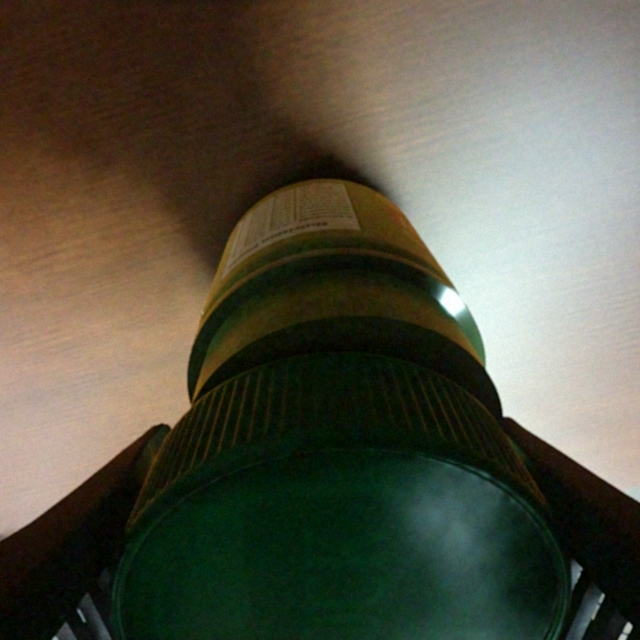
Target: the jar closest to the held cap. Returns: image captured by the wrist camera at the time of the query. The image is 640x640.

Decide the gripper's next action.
Tilt the held cap's rear end 8° away from the camera, pivoting on its leading end. Shift the held cap 3.3 mm right and 7.8 mm towards the camera. Then slide it straight on.

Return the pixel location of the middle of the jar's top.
(346, 452)

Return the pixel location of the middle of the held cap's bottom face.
(334, 513)

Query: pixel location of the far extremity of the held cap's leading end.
(347, 630)

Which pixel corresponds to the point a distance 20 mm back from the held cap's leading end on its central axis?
(342, 625)

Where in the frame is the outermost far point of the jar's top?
(354, 545)

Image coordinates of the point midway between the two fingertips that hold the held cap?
(332, 444)

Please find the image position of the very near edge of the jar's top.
(334, 316)

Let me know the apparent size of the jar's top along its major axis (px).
322 px

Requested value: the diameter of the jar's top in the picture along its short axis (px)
227 px

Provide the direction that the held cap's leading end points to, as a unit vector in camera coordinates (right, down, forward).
[-0.03, -0.39, 0.92]

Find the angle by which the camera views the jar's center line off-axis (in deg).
48°

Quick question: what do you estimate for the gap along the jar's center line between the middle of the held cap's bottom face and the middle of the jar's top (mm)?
7.2 mm

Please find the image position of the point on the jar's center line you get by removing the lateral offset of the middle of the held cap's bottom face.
(350, 484)

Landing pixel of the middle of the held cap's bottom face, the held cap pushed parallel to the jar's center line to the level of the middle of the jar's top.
(331, 481)

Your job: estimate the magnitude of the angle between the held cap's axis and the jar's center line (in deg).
8°

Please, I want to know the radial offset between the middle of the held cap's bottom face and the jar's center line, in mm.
8.5 mm
